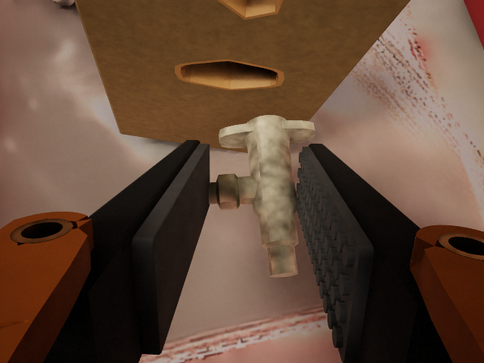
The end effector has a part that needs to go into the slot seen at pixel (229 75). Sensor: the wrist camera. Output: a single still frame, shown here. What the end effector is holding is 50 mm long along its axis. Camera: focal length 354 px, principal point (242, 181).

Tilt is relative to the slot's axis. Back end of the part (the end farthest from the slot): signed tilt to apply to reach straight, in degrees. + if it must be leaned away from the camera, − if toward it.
5°
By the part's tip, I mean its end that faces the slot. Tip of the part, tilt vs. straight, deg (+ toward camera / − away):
-5°
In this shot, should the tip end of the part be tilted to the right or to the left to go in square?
It should be tilted to the right.
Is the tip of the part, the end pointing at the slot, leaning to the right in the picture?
No
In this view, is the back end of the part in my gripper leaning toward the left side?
No
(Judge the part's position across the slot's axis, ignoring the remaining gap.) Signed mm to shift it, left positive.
14 mm
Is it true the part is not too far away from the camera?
No
